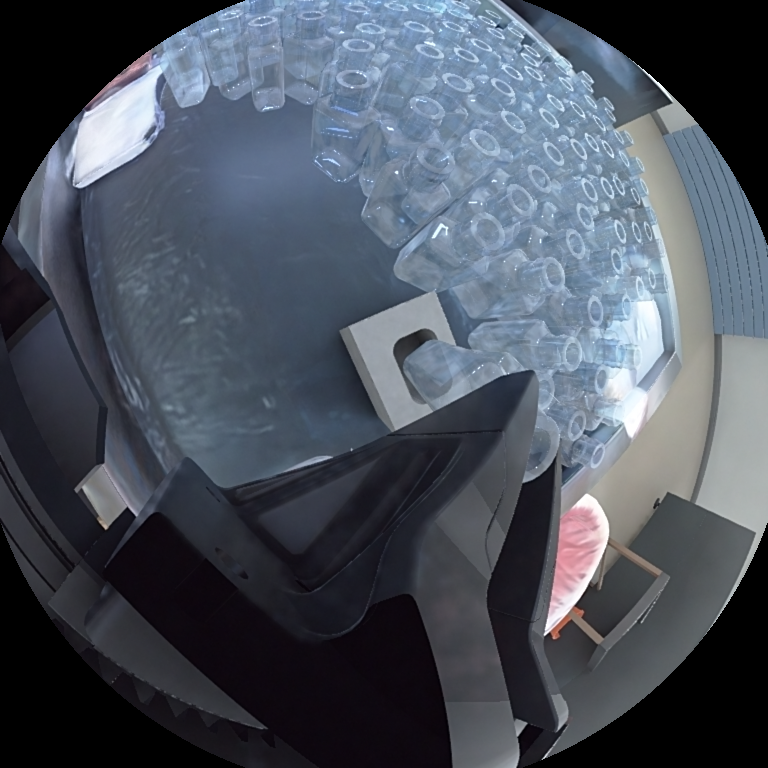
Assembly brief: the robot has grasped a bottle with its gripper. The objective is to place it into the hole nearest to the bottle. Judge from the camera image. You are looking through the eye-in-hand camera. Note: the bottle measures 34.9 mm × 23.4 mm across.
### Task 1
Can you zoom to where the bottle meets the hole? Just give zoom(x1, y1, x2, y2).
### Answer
zoom(340, 220, 650, 530)
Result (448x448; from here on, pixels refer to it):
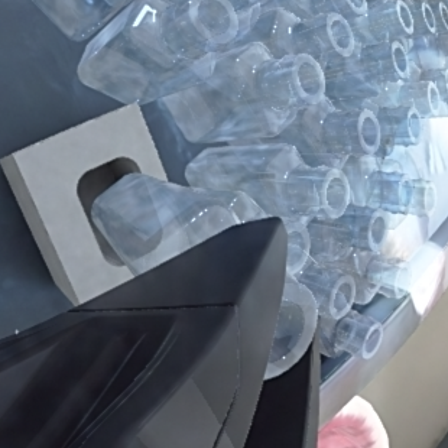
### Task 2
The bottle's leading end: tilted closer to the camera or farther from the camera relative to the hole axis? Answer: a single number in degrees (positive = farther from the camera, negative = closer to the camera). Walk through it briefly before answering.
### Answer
Leading end at [138, 225]
50 mm back along its center line: [200, 273]
If it were straight, that would be at [227, 252]
The difference has a component of 18.4 px closer to the camera
At about 3.42 px/mm, that's 18.4 / 3.42 = 5.4 mm
Its back end leans asin(5.4 / 50) = 6° that way, so its leading end points farther from the camera
So: 6
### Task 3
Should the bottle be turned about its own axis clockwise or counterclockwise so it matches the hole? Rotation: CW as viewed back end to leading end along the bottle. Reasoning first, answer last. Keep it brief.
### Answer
Across its leading end, its midline runs from [112, 245] to [164, 205]
Matched to the hole, that would run from [108, 239] to [167, 212]
So it's rolled about 15° counterclockwise
So: Clockwise
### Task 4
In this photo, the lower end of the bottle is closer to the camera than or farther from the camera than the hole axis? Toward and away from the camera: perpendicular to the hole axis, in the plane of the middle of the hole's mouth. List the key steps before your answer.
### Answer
Leading end at [138, 225], hole at [121, 212]
Gap along the axis ≈ 5.2 mm
Pushed straight in, it lands at [132, 223]
Its miss has a component of 13.5 px farther from the camera
Scale that way ≈ 2.62 px/mm
Offset = 13.5 / 2.62 = 5.2 mm
So: Farther
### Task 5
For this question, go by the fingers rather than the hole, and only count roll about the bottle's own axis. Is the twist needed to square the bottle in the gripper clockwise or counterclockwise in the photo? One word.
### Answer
clockwise
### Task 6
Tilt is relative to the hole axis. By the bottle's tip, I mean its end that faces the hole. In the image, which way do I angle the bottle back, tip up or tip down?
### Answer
Tip down
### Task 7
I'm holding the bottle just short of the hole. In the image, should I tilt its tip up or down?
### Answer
Down
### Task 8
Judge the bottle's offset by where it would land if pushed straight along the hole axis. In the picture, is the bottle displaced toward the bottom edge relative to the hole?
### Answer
Yes
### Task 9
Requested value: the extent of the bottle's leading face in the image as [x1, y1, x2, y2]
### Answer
[90, 173, 182, 273]
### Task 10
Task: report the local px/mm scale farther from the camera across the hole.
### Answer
2.7
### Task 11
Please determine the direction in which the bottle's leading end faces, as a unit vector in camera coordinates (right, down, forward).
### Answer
[-0.11, -0.24, 0.96]
